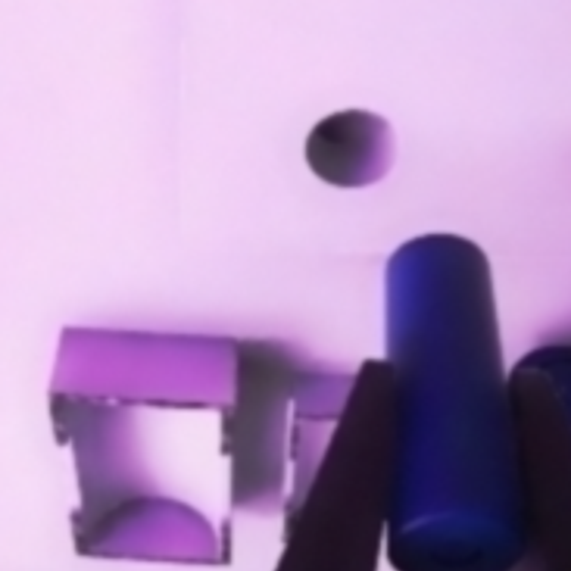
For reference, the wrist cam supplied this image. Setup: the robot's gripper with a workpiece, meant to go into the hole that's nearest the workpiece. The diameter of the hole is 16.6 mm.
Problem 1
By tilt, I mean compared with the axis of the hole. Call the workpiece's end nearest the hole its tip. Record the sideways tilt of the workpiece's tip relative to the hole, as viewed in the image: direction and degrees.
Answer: Right, 4°
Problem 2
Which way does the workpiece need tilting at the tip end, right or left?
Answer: Left
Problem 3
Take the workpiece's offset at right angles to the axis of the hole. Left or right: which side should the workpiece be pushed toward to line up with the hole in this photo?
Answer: left
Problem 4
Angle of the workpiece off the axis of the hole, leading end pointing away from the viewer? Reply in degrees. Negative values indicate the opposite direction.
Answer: 2
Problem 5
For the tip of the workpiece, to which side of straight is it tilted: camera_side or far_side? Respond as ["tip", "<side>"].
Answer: ["tip", "far_side"]
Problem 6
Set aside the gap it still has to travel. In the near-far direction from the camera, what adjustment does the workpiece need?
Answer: Move it farther from the camera.
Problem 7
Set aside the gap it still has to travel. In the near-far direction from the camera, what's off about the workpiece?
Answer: It's too near the camera.
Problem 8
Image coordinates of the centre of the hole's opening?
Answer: x=353, y=149
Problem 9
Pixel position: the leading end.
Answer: x=437, y=272
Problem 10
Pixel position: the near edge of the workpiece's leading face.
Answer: x=433, y=231
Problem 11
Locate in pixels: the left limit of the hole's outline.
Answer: x=306, y=156
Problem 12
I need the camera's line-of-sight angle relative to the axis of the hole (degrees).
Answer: 36
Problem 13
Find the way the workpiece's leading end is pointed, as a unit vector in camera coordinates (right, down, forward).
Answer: [0.02, -0.47, 0.88]
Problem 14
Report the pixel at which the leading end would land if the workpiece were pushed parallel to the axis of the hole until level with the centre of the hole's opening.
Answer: x=411, y=129
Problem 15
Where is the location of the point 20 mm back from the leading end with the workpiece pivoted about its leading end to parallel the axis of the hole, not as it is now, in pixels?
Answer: x=455, y=374
